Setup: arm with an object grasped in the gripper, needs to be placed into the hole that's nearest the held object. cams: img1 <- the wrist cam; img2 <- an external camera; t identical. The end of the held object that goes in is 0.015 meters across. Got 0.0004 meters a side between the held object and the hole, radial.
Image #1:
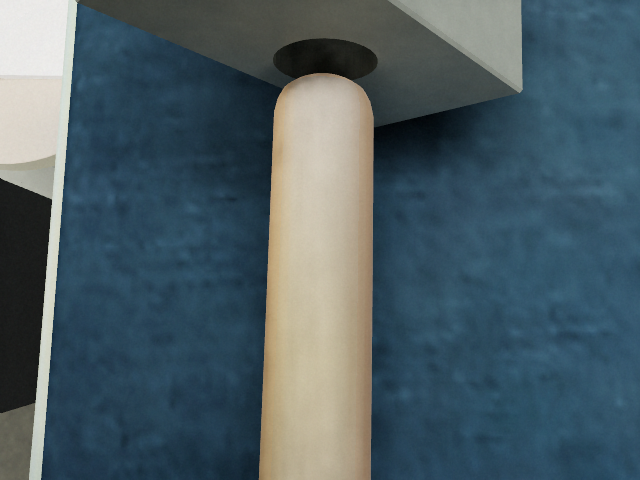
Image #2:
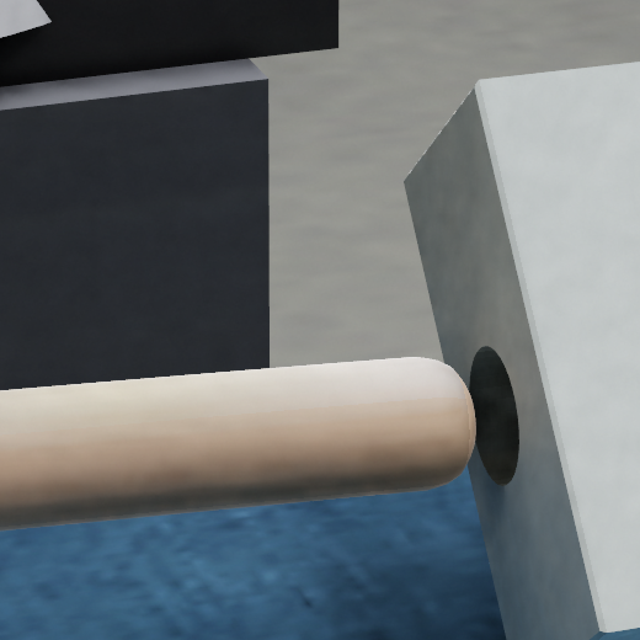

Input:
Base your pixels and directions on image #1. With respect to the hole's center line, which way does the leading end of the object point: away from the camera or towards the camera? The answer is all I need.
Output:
Away

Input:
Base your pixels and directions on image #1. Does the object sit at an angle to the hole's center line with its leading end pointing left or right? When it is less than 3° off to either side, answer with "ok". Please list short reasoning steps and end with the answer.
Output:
Leading end at [324, 85]
30 mm back along its center line: [315, 284]
If it were straight, that would be at [318, 285]
The difference has a component of 2.8 px left
At about 7.02 px/mm, that's 2.8 / 7.02 = 0.4 mm
Its back end leans asin(0.4 / 30) = 1° that way, so its leading end points right
Answer: ok
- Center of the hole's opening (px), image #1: [325, 62]
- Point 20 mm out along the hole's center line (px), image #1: [321, 193]
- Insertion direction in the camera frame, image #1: [0.03, -0.99, 0.12]
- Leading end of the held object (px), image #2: [463, 419]
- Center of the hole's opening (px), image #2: [493, 416]
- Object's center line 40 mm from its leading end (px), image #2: [111, 452]
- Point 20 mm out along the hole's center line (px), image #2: [322, 440]
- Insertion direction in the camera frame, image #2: [0.93, -0.12, 0.34]
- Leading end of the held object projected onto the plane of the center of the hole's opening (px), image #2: [493, 415]
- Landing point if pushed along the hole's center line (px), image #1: [325, 62]
